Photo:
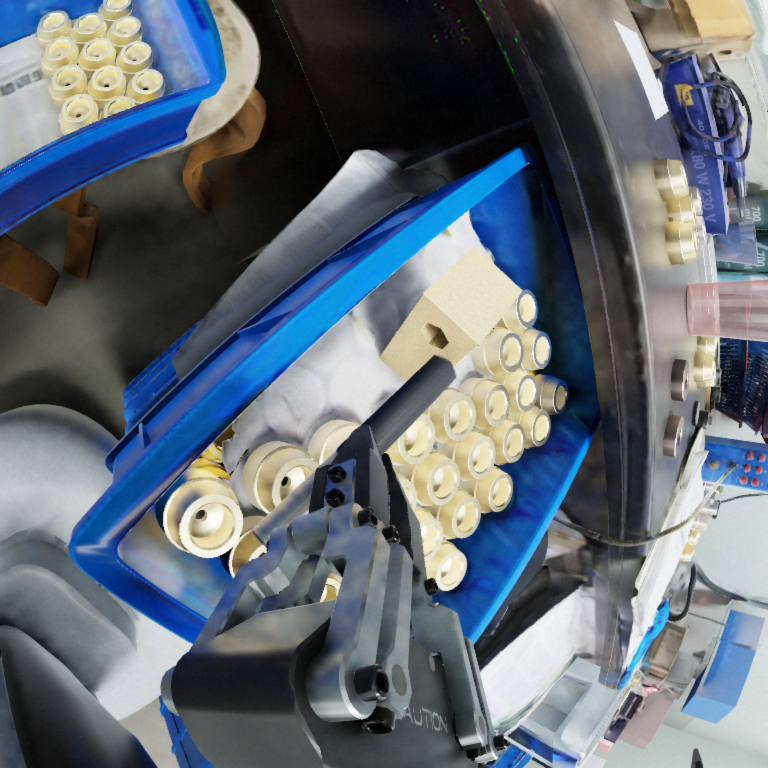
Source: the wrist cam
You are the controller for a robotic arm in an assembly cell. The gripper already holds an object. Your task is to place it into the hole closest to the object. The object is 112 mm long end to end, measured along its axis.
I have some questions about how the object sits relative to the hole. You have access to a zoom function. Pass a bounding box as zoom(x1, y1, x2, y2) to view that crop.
zoom(320, 290, 510, 480)
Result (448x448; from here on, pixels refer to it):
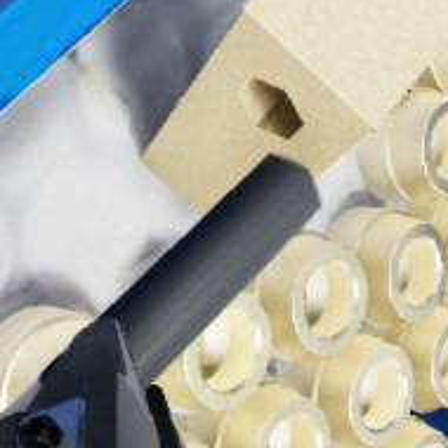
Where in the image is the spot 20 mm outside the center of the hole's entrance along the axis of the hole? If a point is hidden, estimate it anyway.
(215, 167)
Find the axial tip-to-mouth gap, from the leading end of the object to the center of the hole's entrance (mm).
15.8 mm
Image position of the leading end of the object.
(293, 181)
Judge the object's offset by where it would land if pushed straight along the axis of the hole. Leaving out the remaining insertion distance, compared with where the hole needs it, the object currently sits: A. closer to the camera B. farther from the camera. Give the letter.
A
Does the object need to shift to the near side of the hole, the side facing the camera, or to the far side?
far
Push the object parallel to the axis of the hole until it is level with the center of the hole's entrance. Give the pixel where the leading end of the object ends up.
(334, 132)
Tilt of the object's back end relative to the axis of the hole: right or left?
left
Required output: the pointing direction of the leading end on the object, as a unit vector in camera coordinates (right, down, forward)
[0.66, -0.62, 0.42]
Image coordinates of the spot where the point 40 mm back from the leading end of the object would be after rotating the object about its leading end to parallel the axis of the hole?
(170, 323)
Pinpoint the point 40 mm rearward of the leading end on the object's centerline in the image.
(161, 313)
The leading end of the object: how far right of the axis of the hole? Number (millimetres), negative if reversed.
13.6
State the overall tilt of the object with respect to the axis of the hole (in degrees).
3.7°
